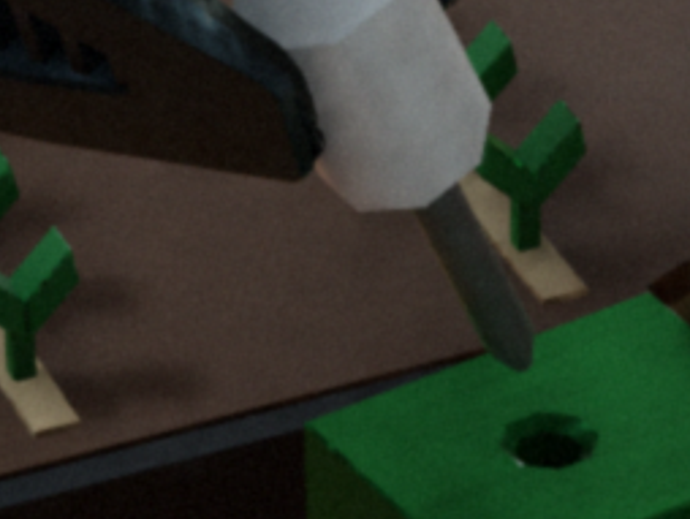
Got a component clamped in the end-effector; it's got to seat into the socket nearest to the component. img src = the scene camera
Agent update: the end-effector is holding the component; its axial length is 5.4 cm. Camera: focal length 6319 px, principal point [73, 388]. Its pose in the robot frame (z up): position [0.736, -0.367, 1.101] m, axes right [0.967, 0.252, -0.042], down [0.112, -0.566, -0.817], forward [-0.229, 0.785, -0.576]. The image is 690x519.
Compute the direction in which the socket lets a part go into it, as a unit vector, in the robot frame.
[0.00, 0.00, -1.00]
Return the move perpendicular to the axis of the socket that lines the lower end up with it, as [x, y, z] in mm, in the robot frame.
[2.5, -1.4, 0.0]
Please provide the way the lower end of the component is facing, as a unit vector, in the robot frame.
[0.23, 0.36, -0.91]
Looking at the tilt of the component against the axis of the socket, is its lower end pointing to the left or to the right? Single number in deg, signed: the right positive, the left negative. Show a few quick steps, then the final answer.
Lower end at [523, 365]
30 mm back along its center line: [413, 156]
If it were straight, that would be at [523, 65]
The difference has a component of 108.9 px to the left
At about 12.26 px/mm, that's 108.9 / 12.26 = 8.9 mm
Its upper end leans asin(8.9 / 30) = 17° that way, so its lower end points to the right
Answer: 17
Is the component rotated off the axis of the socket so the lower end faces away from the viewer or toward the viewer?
away
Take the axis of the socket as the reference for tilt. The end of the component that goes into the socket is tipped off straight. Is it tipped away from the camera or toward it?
away
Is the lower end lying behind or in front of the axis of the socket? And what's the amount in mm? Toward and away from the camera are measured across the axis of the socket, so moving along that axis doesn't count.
behind, 1.8 mm
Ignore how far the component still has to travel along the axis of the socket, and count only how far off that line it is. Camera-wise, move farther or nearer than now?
Nearer
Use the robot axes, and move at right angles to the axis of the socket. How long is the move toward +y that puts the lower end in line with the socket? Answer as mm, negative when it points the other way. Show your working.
Move to the right ≈ 2.2 mm, along [0.98, 0.19, 0.00]
Move away from the viewer ≈ -1.8 mm, along [-0.19, 0.98, 0.00]
y: 2.2 × 0.19 + -1.8 × 0.98 = -1.3 mm
Answer: -1.3
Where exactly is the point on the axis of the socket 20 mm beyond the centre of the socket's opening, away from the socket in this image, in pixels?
[549, 245]
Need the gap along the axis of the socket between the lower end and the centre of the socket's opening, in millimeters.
6.6 mm
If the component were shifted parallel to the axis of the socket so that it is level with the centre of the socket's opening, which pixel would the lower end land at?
[523, 428]
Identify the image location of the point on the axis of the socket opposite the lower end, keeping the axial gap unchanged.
[549, 377]
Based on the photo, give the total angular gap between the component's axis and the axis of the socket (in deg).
25°
